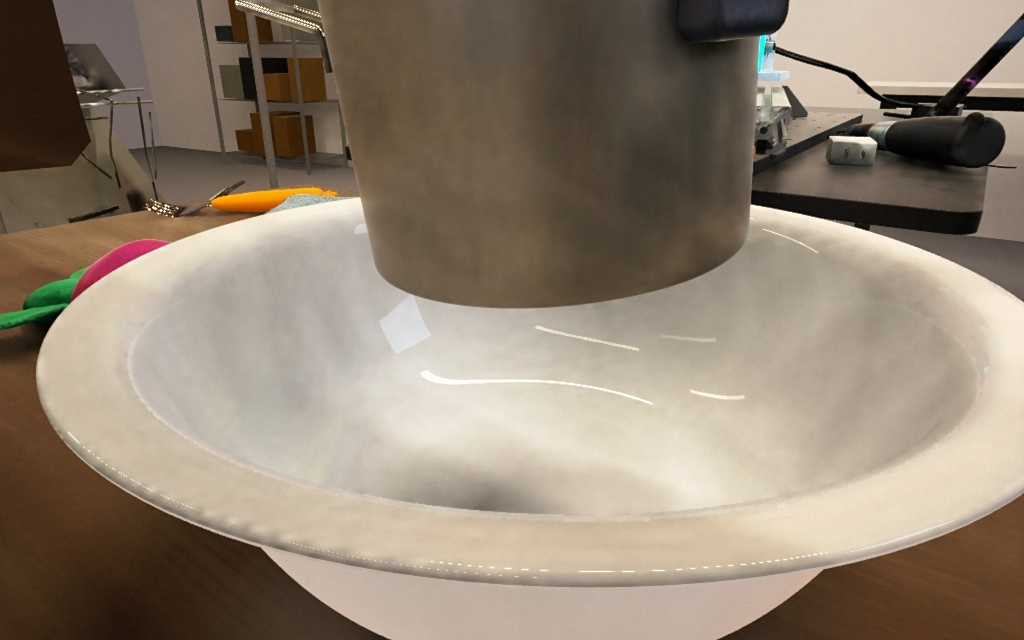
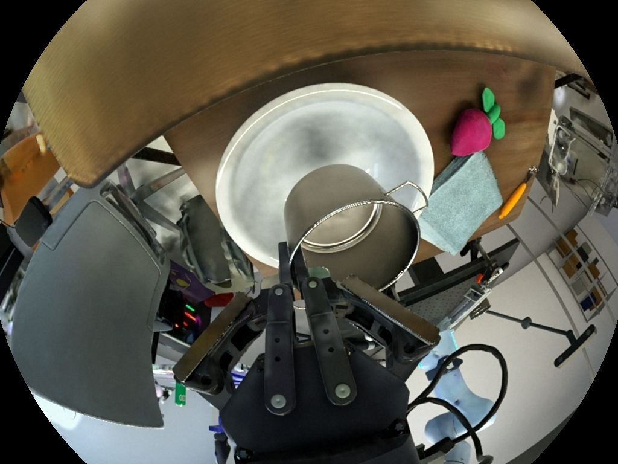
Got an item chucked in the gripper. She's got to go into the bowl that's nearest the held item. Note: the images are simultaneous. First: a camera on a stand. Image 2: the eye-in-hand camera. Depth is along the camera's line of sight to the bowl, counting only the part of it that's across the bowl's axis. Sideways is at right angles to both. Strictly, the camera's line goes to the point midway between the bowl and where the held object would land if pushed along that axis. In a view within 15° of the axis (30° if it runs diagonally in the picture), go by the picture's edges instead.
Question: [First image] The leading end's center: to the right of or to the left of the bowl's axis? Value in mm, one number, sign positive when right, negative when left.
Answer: 3.8
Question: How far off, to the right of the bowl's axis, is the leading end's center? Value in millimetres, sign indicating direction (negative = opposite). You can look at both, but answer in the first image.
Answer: 3.8
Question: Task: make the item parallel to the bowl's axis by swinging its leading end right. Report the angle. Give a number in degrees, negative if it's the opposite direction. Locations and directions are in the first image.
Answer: -6
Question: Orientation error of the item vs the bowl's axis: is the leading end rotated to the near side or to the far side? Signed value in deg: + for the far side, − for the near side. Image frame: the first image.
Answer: 3
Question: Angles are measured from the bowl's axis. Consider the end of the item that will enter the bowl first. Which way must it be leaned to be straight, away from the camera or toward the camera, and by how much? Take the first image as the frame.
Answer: Toward the camera, 3°
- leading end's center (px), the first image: [556, 237]
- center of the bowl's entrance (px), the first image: [540, 262]
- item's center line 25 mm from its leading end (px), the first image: [548, 135]
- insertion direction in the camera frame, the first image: [0.00, 0.93, 0.38]
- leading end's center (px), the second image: [333, 210]
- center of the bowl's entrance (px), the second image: [334, 203]
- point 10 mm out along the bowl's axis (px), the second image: [337, 210]
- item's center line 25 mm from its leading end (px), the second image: [342, 227]
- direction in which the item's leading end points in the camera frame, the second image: [-0.18, -0.60, 0.78]
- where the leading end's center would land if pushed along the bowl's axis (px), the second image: [332, 206]
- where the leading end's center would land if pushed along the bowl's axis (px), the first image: [555, 262]
